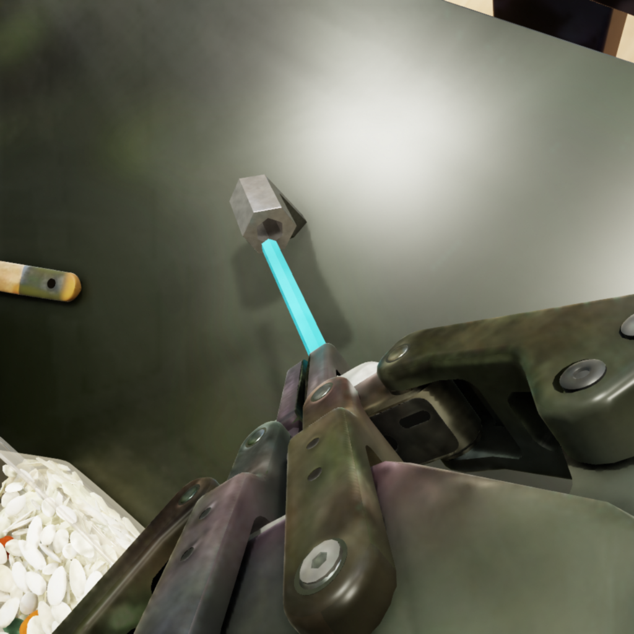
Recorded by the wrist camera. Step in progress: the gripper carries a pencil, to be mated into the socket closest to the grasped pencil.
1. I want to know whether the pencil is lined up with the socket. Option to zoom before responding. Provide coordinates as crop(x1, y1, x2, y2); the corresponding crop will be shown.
crop(210, 180, 320, 290)
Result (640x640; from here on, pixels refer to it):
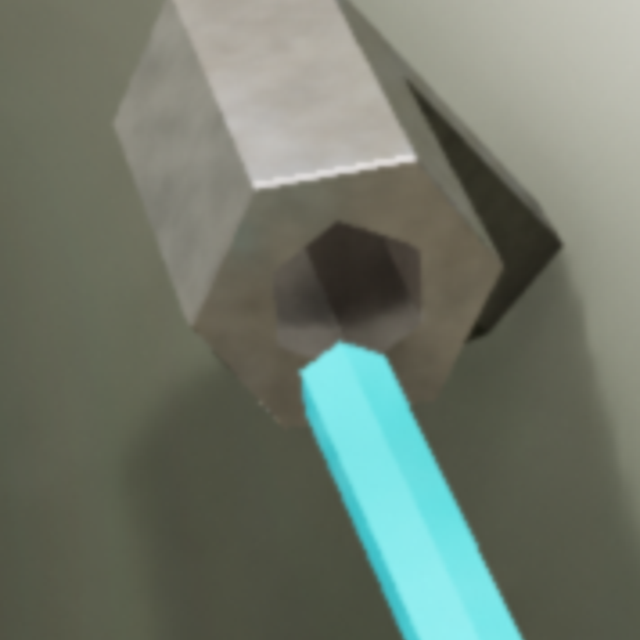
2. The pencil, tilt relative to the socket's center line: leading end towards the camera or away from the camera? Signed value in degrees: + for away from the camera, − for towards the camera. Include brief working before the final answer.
If it were straight, the pencil would be seen about 34° from end-on
It's seen about 33° from end-on
Its rear end leans 34 - 33 = 1° towards the camera, so its leading end points away from the camera
Answer: 1
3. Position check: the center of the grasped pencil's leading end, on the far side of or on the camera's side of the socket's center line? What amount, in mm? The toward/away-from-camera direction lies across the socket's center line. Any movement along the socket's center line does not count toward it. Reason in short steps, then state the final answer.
Leading end at (345, 384), socket at (348, 297)
Gap along the axis ≈ 17.8 mm
Pushed straight in, it lands at (294, 266)
Its miss has a component of 51.0 px towards the camera
Scale that way ≈ 11.05 px/mm
Offset = 51.0 / 11.05 = 4.6 mm
Answer: 4.6 mm to the camera's side
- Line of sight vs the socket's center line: 32°
